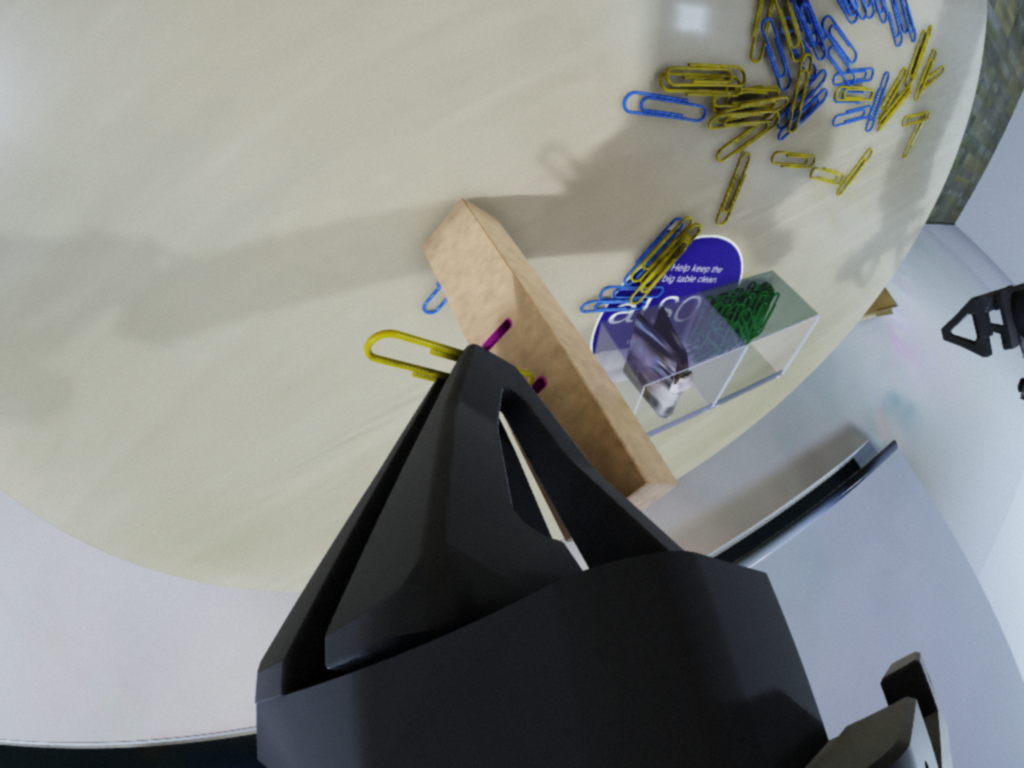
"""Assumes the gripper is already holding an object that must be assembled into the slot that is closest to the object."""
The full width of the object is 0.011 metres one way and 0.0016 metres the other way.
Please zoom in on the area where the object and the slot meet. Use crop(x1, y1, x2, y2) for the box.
crop(410, 290, 610, 490)
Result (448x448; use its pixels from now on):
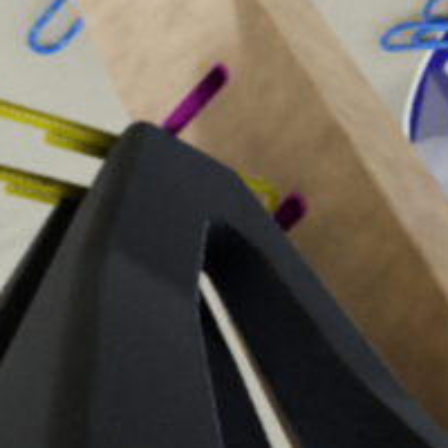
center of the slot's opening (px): (265, 235)
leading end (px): (265, 218)
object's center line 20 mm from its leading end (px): (145, 186)
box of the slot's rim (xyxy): [230, 196, 302, 272]
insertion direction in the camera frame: [0.66, 0.19, 0.73]
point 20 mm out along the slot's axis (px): (153, 203)
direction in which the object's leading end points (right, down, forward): [0.67, 0.18, 0.72]
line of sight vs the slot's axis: 41°
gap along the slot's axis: 5 mm
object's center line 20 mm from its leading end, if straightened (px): (147, 183)
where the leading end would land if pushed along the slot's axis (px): (290, 226)
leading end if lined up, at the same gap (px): (240, 228)

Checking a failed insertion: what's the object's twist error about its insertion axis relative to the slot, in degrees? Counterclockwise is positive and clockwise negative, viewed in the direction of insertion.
-4°

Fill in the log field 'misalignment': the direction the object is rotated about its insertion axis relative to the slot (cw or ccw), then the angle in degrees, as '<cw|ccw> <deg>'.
cw 4

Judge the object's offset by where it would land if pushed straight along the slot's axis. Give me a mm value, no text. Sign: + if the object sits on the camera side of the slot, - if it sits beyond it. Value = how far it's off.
3

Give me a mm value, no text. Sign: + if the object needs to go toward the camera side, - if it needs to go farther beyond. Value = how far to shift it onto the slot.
-3

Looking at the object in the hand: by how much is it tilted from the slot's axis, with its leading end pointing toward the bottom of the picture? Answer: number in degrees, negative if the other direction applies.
-1

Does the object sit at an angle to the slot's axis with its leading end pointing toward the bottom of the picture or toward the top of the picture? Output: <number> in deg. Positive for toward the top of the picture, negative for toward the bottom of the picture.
1

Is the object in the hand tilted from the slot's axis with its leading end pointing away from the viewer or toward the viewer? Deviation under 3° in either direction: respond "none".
none

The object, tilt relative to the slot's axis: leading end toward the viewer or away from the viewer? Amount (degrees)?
0°
